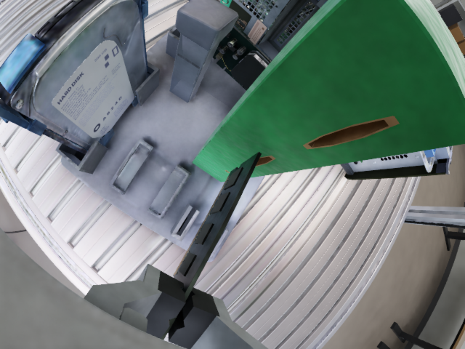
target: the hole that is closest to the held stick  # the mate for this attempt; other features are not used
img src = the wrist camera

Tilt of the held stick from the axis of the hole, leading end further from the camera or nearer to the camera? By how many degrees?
13 deg further
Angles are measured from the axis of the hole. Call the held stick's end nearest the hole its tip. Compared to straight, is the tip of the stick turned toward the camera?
No
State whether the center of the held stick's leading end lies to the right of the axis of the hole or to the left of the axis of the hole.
Left
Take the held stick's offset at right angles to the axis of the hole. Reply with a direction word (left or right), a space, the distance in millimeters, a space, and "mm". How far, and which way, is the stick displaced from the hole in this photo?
left 5 mm
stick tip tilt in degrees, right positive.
-4
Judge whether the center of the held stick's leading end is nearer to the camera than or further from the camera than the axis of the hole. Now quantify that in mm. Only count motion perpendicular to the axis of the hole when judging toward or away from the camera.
12 mm nearer
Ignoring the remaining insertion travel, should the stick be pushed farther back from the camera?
Yes.
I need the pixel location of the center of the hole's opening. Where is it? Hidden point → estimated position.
(257, 162)
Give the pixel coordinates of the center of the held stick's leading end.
(244, 163)
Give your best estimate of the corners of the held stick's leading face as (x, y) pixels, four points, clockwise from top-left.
(231, 170), (258, 151), (261, 153), (233, 172)
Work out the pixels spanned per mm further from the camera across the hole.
0.6
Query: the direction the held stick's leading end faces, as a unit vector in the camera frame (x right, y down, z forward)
[0.44, -0.80, 0.42]
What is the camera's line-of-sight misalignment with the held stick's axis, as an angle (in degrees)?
61
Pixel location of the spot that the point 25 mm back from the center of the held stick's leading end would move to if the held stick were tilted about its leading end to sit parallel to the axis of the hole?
(216, 208)
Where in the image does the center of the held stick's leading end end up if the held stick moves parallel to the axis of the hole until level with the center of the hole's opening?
(252, 149)
